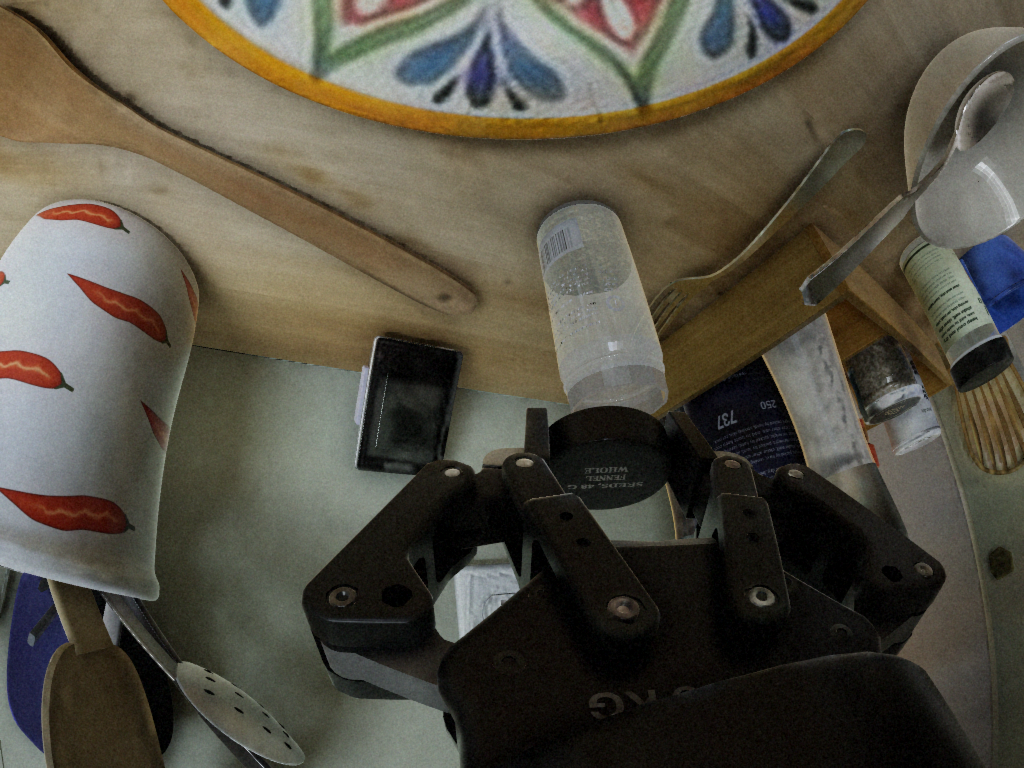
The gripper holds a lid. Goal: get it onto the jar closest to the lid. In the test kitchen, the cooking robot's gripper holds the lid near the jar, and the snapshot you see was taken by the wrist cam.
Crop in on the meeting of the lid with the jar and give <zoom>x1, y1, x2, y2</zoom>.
<zoom>380, 280, 680, 580</zoom>
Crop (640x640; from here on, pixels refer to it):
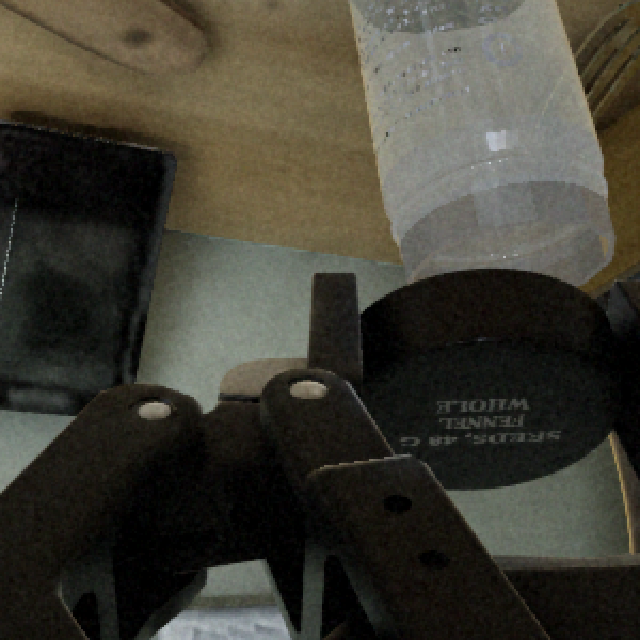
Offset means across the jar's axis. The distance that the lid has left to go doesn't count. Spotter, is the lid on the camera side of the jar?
Yes
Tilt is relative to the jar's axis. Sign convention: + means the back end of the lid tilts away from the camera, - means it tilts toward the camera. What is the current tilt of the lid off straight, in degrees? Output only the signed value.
-17
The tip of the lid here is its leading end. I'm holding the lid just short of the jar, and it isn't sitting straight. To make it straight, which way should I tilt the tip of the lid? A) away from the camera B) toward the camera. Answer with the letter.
B
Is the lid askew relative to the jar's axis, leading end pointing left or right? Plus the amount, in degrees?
right, 4 degrees
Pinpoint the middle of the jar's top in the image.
(512, 269)
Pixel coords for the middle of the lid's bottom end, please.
(476, 358)
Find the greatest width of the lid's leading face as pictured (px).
275 px
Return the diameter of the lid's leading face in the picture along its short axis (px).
161 px
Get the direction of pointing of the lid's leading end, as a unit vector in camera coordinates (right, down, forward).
[0.05, -0.73, 0.68]
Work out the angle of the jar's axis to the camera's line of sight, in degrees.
67 degrees
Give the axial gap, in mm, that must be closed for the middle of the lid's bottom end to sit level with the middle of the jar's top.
21.0 mm
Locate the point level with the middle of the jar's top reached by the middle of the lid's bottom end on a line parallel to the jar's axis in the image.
(455, 247)
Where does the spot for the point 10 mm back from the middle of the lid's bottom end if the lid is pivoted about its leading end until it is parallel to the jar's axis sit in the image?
(485, 413)
